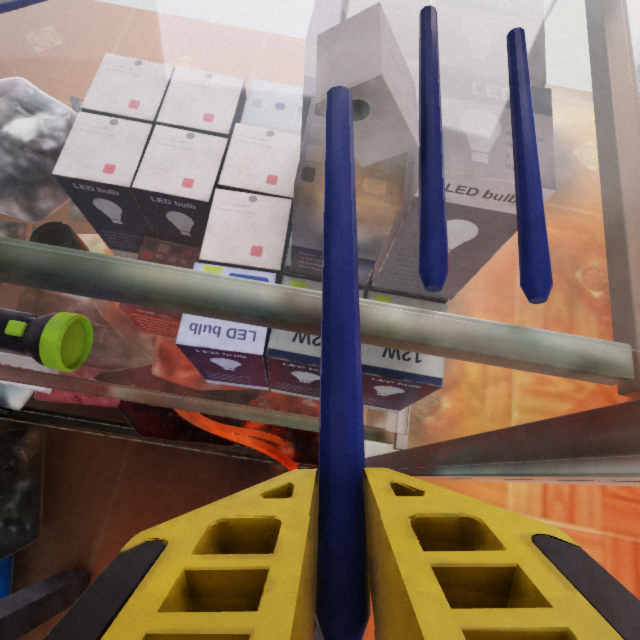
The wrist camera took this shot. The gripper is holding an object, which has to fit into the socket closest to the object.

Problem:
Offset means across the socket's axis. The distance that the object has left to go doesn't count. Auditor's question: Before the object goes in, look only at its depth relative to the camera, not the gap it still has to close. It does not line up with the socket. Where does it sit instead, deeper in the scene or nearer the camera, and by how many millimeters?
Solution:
Nearer the camera, 16.0 mm
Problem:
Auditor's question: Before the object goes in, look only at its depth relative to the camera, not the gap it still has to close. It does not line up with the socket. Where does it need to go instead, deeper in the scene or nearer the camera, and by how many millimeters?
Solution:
Deeper in the scene, 16.0 mm
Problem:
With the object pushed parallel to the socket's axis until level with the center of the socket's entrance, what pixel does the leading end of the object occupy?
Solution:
(339, 70)
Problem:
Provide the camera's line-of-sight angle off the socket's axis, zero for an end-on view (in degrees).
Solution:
44.8
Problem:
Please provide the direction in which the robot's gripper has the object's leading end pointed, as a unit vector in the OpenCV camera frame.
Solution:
[0.01, -0.94, 0.35]
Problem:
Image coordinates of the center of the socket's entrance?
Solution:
(356, 110)
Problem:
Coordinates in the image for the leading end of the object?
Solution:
(338, 96)
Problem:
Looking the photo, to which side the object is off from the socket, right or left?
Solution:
Left
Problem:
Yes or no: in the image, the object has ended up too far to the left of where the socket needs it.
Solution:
Yes
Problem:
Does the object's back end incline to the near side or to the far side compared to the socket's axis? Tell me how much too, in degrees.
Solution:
1.0° to the near side
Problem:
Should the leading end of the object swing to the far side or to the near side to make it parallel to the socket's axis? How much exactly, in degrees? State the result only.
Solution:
1.0° to the near side
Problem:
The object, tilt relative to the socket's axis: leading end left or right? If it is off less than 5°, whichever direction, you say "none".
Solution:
none
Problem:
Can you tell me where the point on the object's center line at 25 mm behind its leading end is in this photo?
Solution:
(339, 164)
